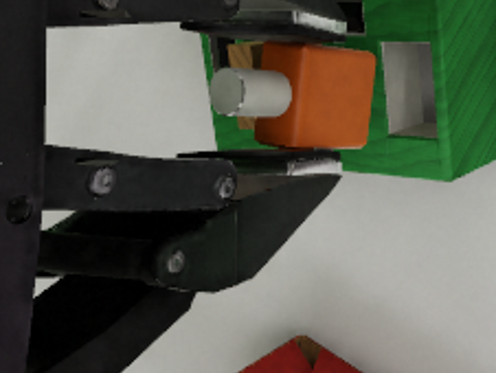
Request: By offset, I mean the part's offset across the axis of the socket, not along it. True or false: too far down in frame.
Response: False

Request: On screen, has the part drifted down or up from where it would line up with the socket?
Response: Up

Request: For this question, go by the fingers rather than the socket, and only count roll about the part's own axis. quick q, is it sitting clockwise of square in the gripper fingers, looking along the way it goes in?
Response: yes

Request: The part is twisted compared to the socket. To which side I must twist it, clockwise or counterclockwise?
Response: Counterclockwise

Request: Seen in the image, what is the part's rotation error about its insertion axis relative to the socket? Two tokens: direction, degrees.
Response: clockwise 5

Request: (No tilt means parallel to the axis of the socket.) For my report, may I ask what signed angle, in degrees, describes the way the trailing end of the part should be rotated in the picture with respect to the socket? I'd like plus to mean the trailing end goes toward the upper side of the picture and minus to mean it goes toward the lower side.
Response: -12°

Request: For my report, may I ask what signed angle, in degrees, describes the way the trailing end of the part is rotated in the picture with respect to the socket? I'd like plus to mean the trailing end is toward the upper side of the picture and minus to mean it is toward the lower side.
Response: +12°

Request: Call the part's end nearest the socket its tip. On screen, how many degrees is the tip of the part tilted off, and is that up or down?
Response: 12°, down

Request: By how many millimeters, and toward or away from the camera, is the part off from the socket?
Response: 3.6 mm away from the camera.

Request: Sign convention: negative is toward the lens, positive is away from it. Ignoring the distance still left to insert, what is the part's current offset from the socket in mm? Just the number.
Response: 3.6

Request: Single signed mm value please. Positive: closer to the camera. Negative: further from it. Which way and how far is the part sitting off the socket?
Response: -3.6
